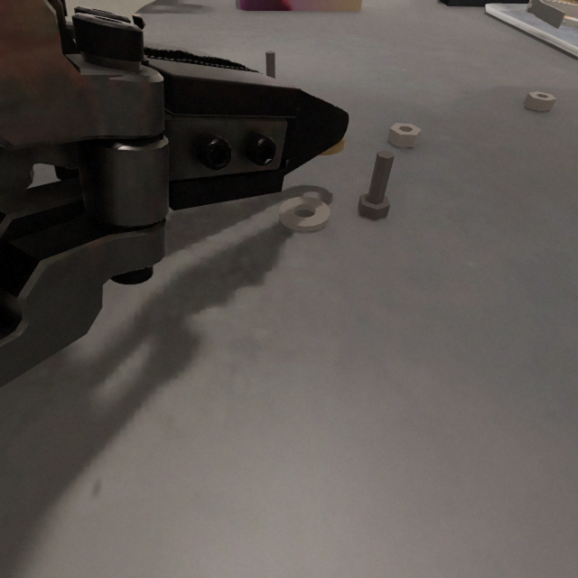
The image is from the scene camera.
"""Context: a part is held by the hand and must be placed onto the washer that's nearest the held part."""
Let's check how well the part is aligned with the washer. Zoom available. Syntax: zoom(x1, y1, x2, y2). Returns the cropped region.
zoom(210, 100, 370, 260)
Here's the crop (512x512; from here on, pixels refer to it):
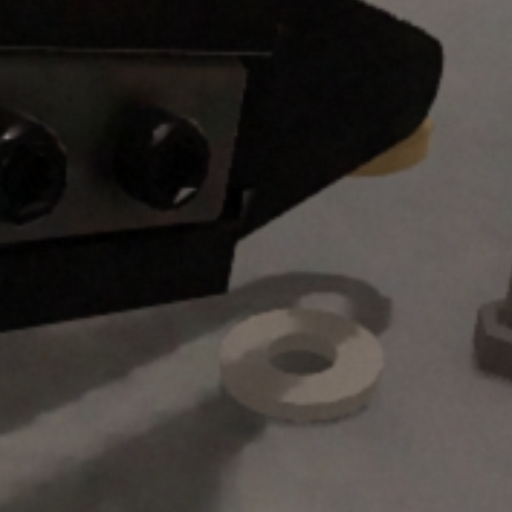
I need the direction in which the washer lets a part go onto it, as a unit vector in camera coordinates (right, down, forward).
[-0.02, 0.67, 0.74]
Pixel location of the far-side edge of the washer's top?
(305, 308)
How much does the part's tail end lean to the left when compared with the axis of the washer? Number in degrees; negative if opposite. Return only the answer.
0.9
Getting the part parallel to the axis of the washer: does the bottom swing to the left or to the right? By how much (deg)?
Left, 0.9°
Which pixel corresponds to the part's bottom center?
(355, 141)
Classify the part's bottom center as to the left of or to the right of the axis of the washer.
Right
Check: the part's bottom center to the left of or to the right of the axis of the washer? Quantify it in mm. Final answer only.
Right, 3.5 mm
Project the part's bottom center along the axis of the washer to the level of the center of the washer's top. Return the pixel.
(341, 293)
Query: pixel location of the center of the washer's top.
(301, 353)
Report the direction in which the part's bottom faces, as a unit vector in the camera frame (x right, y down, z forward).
[0.00, 0.68, 0.74]
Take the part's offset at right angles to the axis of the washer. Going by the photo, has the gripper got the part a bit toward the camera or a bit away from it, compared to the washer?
A bit away from the camera, 11.3 mm.
